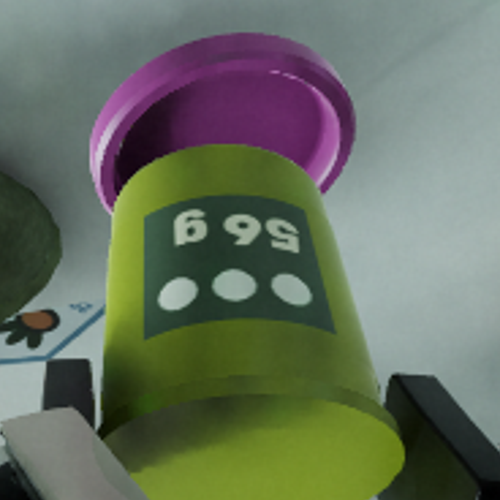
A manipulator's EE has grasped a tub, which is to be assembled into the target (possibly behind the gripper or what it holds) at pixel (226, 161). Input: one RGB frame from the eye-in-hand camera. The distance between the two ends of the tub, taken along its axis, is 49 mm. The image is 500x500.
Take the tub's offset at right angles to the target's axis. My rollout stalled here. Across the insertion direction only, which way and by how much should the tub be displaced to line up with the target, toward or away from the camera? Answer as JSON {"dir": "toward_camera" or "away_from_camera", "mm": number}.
{"dir": "away_from_camera", "mm": 4}

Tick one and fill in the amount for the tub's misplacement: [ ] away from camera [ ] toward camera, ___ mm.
Toward camera, 4 mm

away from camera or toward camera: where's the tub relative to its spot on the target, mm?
toward camera, 4 mm

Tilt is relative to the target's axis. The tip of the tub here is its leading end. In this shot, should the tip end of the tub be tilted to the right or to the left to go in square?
It should be tilted to the left.

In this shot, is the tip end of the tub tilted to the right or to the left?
It's tilted to the right.

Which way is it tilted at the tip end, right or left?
right

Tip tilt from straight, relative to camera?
1.6° toward the camera.

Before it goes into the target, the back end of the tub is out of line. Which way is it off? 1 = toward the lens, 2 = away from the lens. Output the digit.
2

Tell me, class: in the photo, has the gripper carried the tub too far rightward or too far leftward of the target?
It has carried it too far leftward.

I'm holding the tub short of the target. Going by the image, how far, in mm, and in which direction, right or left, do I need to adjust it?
4 mm, right

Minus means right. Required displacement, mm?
-4 mm
